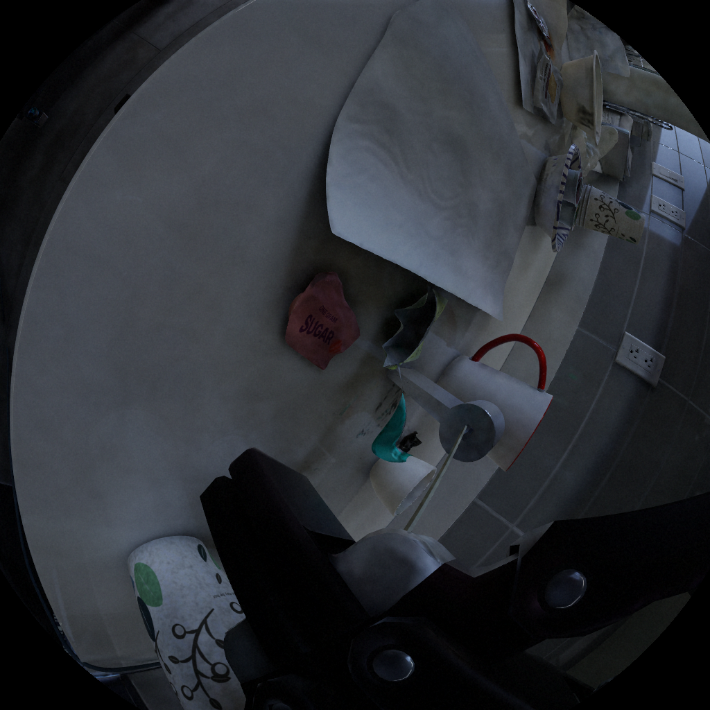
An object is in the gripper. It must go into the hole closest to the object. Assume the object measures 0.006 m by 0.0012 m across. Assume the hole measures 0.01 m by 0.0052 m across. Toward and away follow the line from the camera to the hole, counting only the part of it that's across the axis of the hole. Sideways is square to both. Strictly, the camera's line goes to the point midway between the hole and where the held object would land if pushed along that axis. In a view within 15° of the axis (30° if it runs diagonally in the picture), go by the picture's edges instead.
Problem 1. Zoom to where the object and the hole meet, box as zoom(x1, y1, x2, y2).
zoom(420, 390, 520, 490)
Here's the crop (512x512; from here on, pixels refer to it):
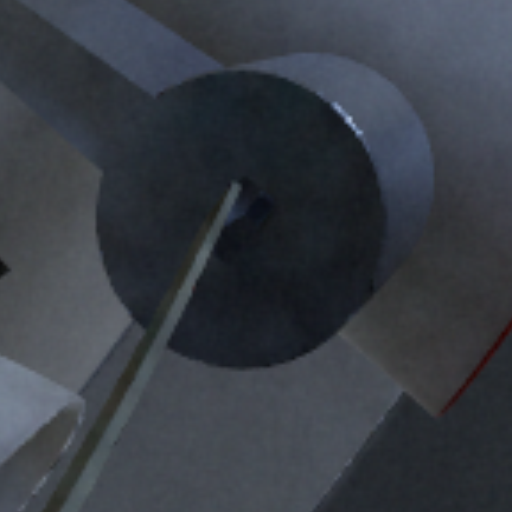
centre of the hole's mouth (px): (236,221)
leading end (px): (224,199)
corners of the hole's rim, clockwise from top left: (243,175), (277,201), (228,266), (195,240)
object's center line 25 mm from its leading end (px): (192,265)
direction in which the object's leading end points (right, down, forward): [0.48, -0.03, 0.87]
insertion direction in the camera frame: [0.62, 0.10, 0.78]
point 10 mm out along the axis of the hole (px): (211,234)
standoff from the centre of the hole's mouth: 1.6 mm
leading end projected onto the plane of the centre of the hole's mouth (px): (228,197)
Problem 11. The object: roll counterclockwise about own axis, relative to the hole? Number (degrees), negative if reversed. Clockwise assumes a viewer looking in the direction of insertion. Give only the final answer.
-1
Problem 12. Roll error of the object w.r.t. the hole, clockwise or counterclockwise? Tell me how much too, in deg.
1° clockwise
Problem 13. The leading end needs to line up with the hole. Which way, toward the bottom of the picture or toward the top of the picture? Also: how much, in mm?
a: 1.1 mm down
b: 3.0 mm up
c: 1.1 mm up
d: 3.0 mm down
d
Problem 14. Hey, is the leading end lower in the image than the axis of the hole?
no
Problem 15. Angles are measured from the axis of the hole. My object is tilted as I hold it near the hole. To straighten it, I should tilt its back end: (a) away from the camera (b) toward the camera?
a
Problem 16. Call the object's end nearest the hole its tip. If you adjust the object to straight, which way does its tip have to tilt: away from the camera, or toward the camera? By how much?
Toward the camera, 4 degrees
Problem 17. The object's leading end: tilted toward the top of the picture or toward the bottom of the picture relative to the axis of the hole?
up
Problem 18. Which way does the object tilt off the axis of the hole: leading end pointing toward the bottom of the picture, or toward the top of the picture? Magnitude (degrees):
11° up
